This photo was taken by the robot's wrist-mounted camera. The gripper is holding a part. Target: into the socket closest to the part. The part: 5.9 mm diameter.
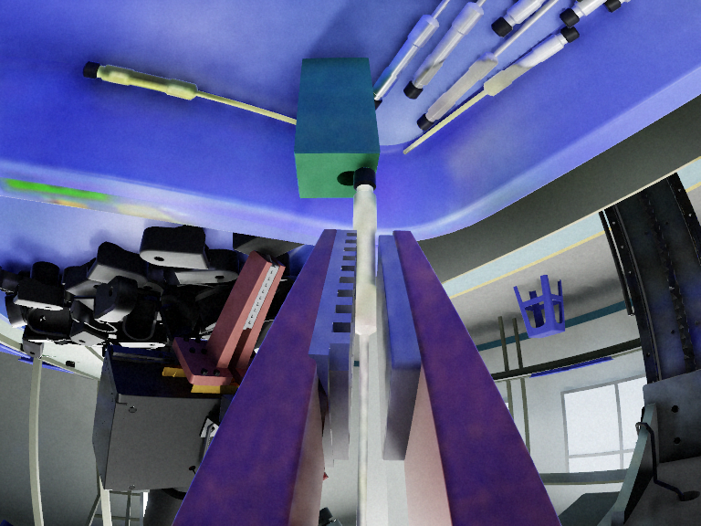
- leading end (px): [364, 172]
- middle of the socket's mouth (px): [349, 178]
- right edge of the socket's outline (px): [362, 177]
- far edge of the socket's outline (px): [350, 185]
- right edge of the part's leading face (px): [375, 172]
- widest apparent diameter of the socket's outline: 26 px
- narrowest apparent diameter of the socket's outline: 15 px
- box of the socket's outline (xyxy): [337, 170, 362, 185]
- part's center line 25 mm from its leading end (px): [364, 257]
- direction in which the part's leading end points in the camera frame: [0.02, -0.91, 0.40]
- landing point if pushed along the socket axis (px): [364, 168]
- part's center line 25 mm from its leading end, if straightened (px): [370, 258]

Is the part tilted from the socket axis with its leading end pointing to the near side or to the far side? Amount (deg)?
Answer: 1 deg to the far side

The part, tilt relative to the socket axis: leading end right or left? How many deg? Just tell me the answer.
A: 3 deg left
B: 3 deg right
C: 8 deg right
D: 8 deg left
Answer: B

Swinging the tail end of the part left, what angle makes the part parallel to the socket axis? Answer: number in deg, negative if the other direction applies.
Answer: -3

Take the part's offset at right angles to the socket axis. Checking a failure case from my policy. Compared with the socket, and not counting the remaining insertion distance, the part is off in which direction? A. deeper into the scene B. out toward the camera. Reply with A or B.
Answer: B

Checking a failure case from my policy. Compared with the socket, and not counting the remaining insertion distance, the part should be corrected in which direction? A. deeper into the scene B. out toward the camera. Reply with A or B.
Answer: A

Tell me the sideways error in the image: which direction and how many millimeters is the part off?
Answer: Right, 4 mm

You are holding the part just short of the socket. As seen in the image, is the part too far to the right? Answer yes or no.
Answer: Yes
